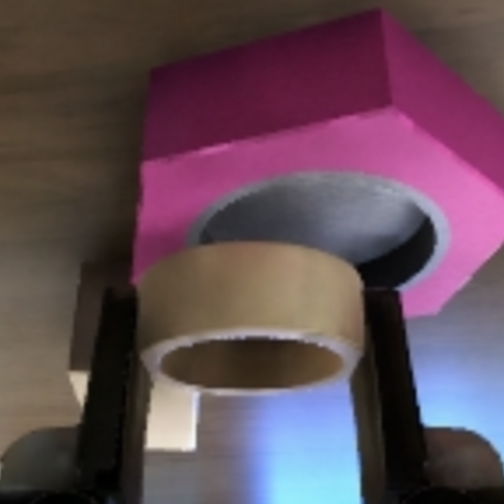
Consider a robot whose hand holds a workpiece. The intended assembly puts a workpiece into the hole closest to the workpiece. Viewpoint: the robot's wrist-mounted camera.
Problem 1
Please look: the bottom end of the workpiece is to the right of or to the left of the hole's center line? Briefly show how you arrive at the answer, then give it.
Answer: Leading end at (250, 289), hole at (315, 253)
Gap along the axis ≈ 5.6 mm
Pushed straight in, it lands at (250, 263)
Its miss has a component of 65.7 px left
Scale that way ≈ 5.4 px/mm
Offset = 65.7 / 5.4 = 12.2 mm
So: left
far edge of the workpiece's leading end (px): (255, 327)
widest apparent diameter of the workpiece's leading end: 225 px
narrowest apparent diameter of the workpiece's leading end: 88 px
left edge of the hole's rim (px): (198, 256)
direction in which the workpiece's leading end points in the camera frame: [-0.02, -0.94, 0.35]
